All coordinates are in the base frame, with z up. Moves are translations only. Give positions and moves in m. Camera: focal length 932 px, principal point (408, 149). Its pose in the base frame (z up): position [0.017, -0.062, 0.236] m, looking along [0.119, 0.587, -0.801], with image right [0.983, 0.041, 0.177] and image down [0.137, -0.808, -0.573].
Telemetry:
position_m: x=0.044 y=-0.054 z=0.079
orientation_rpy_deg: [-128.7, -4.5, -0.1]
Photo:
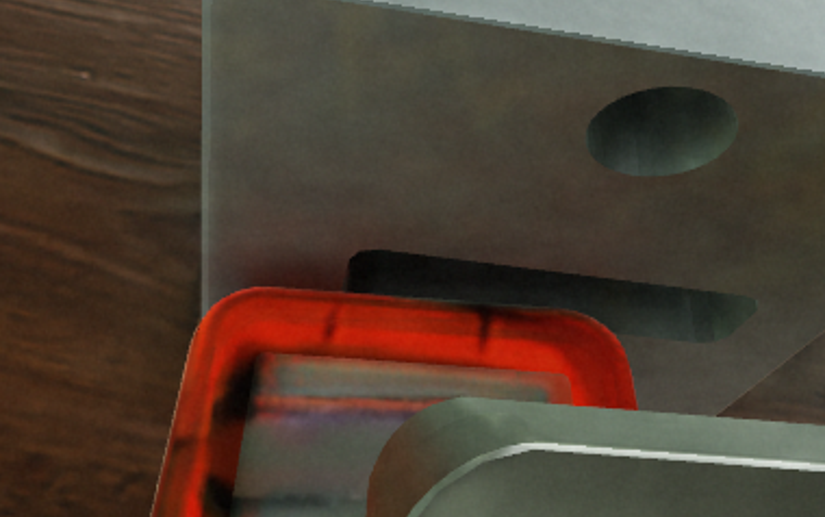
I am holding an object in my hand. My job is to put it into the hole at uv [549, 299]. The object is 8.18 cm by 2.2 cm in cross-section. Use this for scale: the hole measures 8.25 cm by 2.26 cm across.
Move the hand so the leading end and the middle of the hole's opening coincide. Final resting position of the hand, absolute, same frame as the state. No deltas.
x=0.071 y=-0.049 z=0.086
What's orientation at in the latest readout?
[-128.7, -4.5, -0.1]
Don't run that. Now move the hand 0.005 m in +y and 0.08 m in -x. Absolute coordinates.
x=-0.036 y=-0.049 z=0.079
